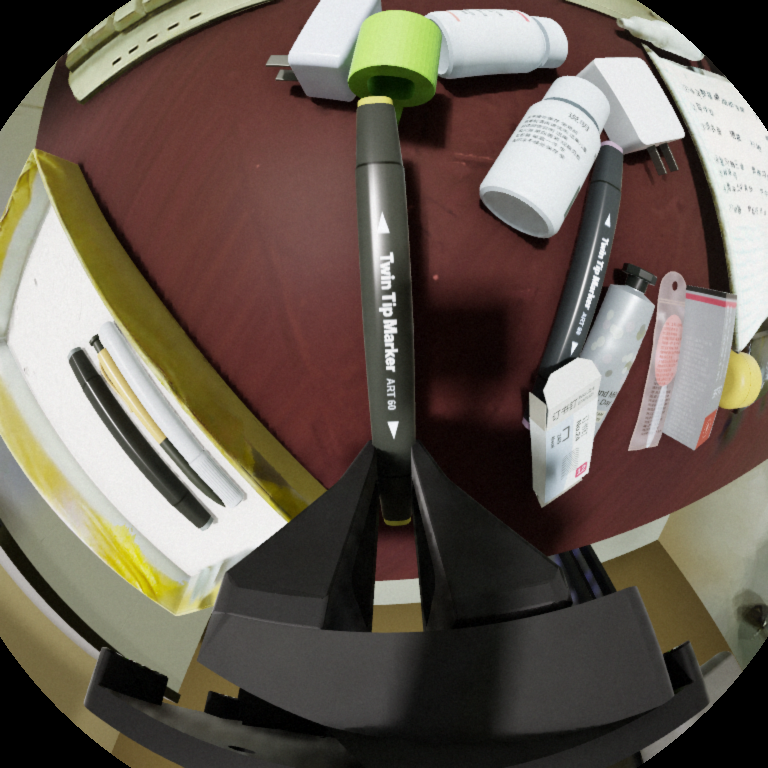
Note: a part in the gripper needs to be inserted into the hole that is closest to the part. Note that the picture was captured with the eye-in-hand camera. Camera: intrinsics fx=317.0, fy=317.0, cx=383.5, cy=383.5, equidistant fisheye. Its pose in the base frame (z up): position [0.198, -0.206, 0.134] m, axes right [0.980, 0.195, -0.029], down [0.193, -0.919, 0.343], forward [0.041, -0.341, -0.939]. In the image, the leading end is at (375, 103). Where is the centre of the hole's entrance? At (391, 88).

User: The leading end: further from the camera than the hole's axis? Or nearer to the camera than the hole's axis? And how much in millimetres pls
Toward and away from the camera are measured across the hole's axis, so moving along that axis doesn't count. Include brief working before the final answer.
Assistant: Leading end at (375, 103), hole at (391, 88)
Gap along the axis ≈ 9.6 mm
Pushed straight in, it lands at (379, 81)
Its miss has a component of 4.8 px nearer to the camera
Scale that way ≈ 1.47 px/mm
Offset = 4.8 / 1.47 = 3.3 mm
=> Nearer, 3.3 mm
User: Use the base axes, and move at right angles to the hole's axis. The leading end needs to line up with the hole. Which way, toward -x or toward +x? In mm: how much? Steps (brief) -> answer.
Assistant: Move to the right ≈ 4.2 mm, along [0.99, 0.07, -0.11]
Move further from the camera ≈ 3.3 mm, along [-0.11, -0.01, -0.99]
x: 4.2 × 0.99 + 3.3 × -0.11 = 3.8 mm
=> +x, 3.8 mm
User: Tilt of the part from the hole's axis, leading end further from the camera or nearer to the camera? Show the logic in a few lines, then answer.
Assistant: If it were straight, the part would be seen about 60° from end-on
It's seen about 58° from end-on
Its back end leans 60 - 58 = 2° nearer to the camera, so its leading end points further from the camera
=> Further
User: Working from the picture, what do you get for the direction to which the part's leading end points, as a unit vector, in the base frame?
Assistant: [-0.25, 0.97, -0.02]
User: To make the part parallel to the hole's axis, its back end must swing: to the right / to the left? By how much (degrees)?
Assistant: Left, 10°
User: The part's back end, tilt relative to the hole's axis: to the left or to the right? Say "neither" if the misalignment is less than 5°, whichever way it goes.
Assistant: Right
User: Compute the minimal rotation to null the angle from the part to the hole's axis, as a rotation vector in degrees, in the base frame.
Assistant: [1, 0, -11]
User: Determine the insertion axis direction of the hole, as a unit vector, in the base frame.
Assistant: [-0.07, 1.00, 0.00]
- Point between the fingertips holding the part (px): (394, 451)
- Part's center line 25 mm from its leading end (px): (379, 169)
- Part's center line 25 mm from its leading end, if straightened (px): (364, 169)
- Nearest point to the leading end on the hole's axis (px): (387, 109)
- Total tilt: 11°
